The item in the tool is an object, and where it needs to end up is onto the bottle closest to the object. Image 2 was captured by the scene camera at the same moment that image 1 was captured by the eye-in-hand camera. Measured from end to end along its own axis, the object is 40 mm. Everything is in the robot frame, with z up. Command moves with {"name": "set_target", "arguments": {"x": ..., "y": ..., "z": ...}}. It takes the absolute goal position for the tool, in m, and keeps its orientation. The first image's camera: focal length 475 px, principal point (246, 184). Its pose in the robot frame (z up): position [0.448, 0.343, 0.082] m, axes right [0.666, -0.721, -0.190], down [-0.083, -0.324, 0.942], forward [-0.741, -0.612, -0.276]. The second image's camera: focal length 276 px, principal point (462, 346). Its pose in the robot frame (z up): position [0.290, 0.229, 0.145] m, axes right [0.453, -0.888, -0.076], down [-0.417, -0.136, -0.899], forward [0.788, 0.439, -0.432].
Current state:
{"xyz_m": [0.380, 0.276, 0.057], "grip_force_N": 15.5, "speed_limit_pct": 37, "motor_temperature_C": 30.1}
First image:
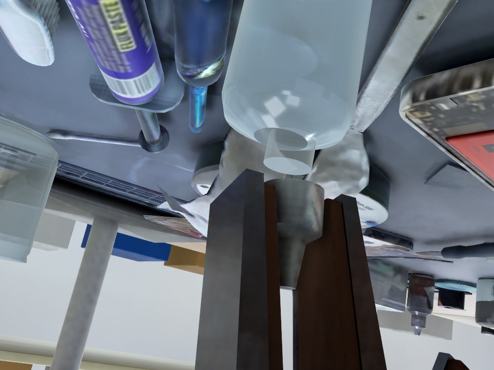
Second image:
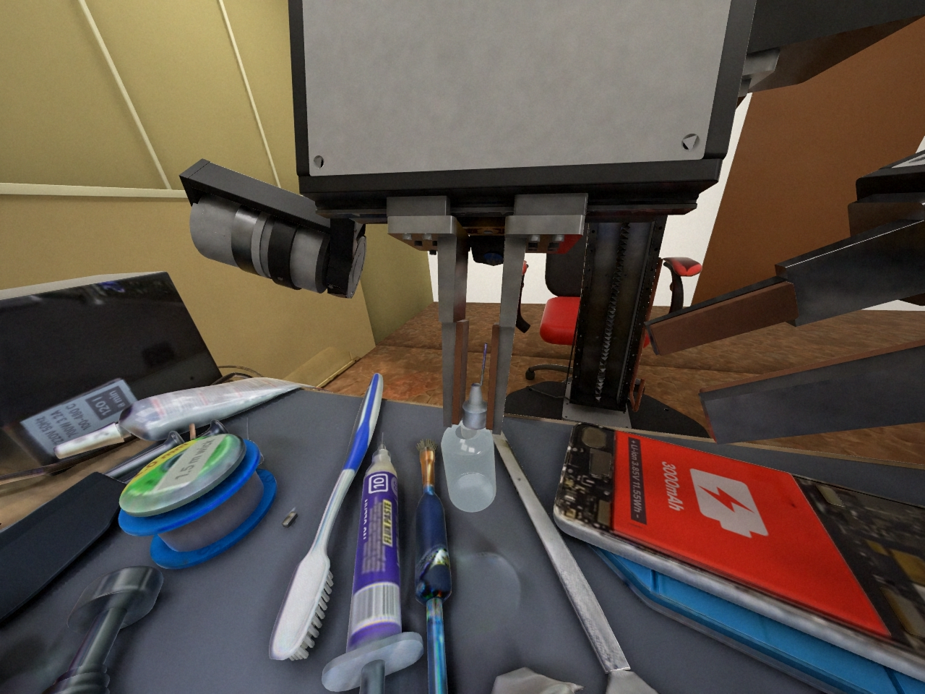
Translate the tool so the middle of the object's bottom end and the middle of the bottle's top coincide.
{"name": "set_target", "arguments": {"x": 0.381, "y": 0.280, "z": 0.054}}
